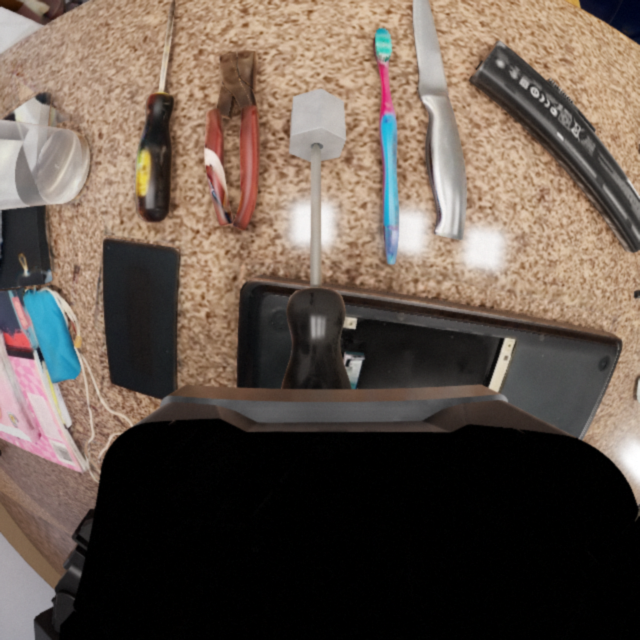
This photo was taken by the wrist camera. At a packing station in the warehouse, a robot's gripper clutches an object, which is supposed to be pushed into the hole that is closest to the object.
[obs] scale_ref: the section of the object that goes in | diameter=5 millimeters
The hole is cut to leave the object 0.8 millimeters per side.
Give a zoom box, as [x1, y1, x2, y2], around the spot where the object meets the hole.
[280, 110, 380, 210]
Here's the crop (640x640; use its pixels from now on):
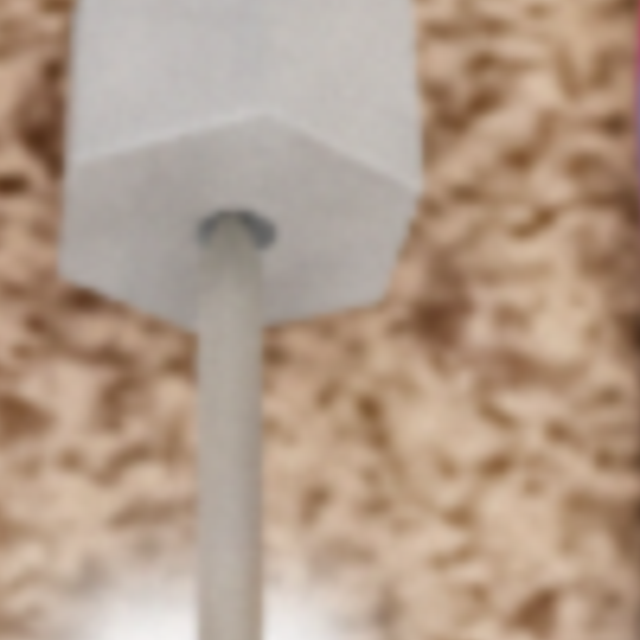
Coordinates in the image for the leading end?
(230, 215)
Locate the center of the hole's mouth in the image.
(235, 234)
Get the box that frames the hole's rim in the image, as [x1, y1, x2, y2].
[194, 209, 276, 257]
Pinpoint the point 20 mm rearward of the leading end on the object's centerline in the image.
(230, 419)
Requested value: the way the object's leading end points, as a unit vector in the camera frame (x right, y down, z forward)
[-0.01, -1.00, 0.10]
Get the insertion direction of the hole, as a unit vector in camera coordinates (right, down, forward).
[-0.01, -0.99, 0.12]
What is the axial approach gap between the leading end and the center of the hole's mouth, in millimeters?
0.7
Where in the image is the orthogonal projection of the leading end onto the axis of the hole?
(235, 240)
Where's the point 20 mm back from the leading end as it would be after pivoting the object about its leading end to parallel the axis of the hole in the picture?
(230, 415)
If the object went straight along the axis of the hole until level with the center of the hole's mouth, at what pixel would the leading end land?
(230, 209)
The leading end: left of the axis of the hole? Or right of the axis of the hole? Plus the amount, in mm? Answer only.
0.4 mm left
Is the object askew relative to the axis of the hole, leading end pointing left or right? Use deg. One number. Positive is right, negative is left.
0
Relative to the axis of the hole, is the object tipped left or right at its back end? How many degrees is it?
0 degrees
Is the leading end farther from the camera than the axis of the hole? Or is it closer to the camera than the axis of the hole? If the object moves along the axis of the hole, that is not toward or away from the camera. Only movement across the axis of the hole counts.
closer
